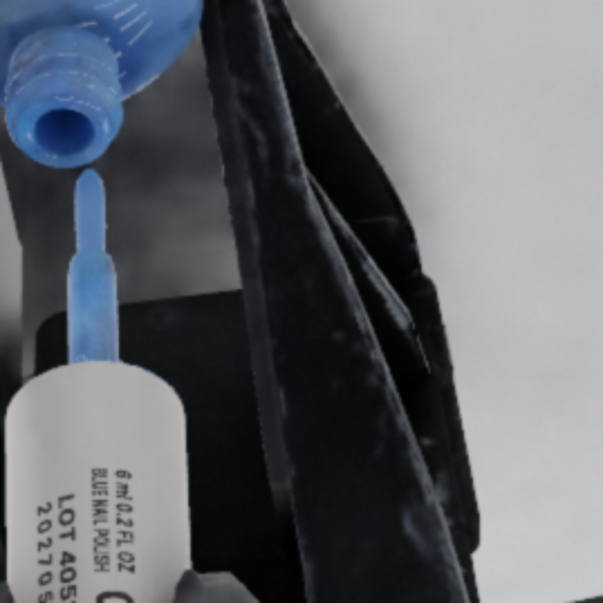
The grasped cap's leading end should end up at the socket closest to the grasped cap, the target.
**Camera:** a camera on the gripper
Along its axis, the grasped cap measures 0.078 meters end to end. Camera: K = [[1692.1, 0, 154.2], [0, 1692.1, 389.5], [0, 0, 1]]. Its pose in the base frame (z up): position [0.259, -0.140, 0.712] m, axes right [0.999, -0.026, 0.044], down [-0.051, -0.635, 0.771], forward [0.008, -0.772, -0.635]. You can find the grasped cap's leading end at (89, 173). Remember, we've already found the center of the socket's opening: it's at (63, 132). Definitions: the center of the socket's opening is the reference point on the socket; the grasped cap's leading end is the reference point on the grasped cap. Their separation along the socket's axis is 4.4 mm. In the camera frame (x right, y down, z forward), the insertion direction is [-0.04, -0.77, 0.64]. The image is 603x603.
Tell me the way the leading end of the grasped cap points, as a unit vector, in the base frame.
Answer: [0.00, -0.03, -1.00]
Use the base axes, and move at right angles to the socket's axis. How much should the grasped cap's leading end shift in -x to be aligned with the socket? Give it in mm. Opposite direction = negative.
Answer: 2.5
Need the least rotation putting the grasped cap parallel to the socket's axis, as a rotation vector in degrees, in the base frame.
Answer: [2, 0, 0]
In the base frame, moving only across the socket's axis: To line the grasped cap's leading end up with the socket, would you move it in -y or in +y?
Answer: +y
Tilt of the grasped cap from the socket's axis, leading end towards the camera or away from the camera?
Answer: Away
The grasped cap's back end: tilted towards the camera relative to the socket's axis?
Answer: Yes
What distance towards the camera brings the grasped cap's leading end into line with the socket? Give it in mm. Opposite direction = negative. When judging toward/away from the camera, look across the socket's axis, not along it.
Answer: 2.0
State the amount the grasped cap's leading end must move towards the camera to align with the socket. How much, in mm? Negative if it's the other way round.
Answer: 2.0
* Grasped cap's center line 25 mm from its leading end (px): (93, 346)
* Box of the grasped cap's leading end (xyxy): [76, 164, 102, 183]
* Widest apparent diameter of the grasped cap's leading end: 26 px
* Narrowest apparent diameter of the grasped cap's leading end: 19 px
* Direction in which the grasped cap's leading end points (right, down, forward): [-0.04, -0.75, 0.66]
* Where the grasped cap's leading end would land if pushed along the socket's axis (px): (88, 145)
